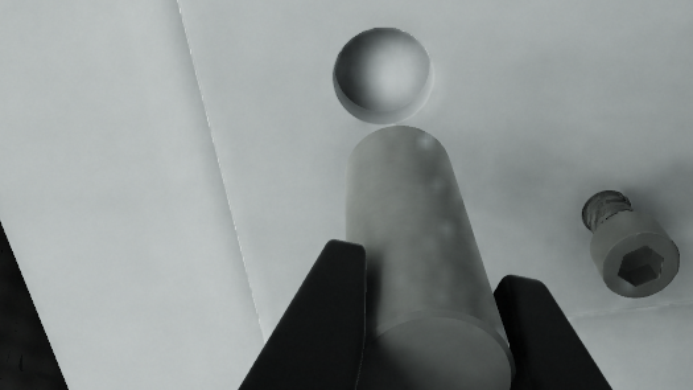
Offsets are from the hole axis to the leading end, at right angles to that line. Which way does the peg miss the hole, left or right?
right
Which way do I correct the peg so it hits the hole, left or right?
left
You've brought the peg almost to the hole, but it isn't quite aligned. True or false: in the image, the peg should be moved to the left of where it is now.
True
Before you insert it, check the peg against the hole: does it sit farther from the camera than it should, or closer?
Farther
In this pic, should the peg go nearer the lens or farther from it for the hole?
Nearer
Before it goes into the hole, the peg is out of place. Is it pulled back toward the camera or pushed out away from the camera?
Pushed out
